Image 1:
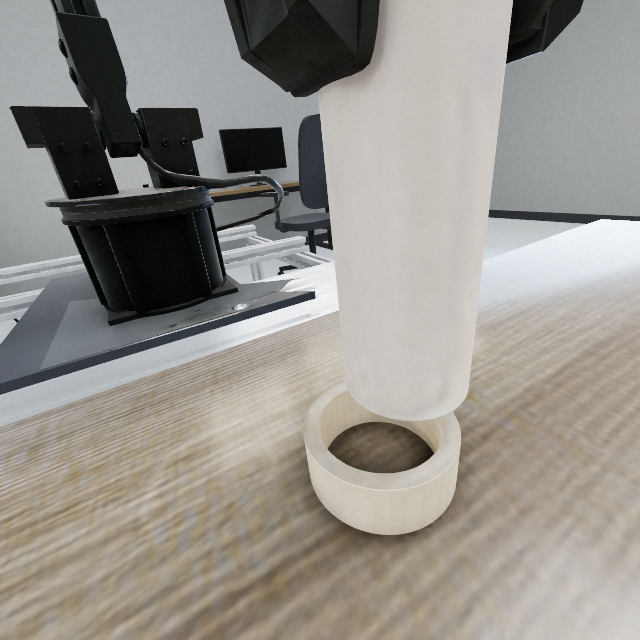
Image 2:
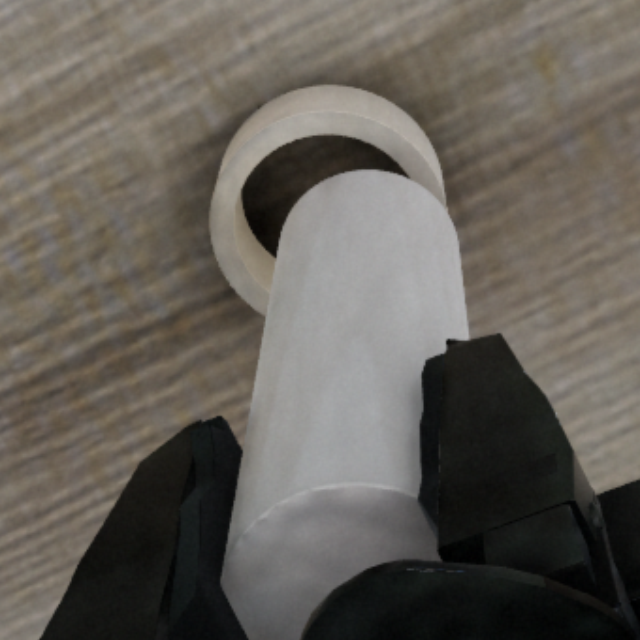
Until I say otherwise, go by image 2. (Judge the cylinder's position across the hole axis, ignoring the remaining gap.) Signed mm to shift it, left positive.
6.9 mm
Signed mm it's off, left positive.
-6.9 mm
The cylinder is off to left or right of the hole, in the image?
Right
